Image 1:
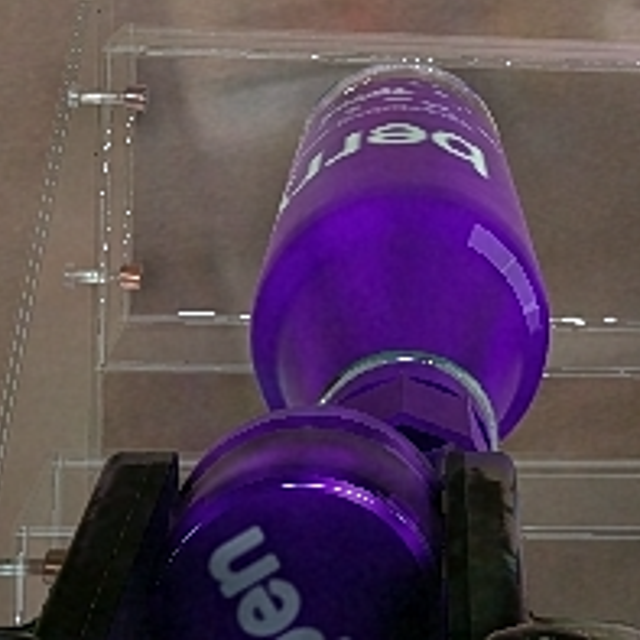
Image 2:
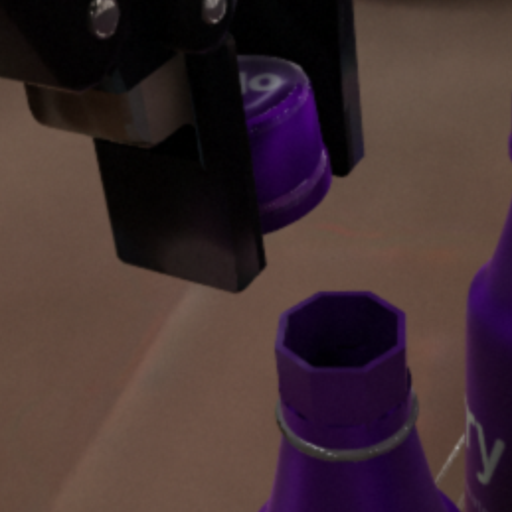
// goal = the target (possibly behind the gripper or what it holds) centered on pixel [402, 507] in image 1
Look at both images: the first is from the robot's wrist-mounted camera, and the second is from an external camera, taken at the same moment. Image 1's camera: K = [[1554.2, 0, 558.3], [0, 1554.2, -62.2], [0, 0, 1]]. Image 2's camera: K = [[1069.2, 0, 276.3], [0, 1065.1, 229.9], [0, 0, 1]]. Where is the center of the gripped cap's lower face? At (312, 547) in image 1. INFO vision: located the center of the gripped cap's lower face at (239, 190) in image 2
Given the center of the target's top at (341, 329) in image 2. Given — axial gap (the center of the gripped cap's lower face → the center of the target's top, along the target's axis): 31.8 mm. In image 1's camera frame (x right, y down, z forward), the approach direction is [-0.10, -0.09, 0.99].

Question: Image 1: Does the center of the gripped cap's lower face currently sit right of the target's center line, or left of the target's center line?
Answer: Left

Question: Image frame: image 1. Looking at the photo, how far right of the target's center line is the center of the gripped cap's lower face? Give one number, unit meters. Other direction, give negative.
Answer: -0.0098

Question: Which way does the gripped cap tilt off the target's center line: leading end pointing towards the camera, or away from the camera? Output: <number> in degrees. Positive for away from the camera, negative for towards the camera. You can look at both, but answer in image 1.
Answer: 4.9

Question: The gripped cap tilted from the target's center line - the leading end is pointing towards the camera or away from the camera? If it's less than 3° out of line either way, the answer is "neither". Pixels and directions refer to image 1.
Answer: Away

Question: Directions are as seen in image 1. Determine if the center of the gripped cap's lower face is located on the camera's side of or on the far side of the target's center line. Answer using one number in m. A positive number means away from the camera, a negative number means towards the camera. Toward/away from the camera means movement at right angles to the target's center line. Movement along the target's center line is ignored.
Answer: -0.0107

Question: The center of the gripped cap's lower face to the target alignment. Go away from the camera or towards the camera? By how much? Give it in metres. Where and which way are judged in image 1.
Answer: 0.0107 m away

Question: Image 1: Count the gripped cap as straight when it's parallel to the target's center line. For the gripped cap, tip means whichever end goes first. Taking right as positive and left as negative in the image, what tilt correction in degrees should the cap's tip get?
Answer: -2.1°
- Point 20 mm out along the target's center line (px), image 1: (403, 589)
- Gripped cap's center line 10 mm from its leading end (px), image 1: (303, 589)
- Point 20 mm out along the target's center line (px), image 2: (334, 235)
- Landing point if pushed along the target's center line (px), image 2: (259, 346)
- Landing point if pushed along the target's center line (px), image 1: (326, 422)

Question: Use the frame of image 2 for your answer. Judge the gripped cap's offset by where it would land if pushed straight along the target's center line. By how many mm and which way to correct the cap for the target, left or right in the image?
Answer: 14.4 mm right

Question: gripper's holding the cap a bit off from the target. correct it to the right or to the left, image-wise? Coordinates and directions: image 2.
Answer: to the right

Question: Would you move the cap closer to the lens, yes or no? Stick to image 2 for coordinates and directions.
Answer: No
